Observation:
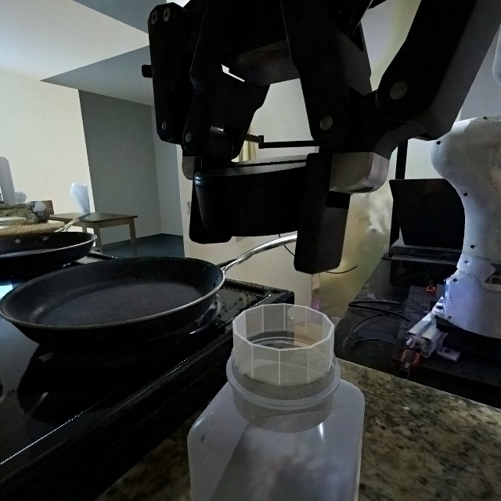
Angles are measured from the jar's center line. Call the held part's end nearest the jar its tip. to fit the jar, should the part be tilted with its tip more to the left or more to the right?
left

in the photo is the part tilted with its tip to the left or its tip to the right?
right

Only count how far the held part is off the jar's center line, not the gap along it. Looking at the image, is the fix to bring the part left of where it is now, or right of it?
The fix is to bring it right.

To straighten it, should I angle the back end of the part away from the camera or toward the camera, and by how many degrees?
Away from the camera, 9 degrees

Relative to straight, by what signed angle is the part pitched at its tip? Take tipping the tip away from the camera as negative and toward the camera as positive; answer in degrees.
-9°

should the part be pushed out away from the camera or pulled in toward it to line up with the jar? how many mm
pushed out away from the camera, 6.1 mm
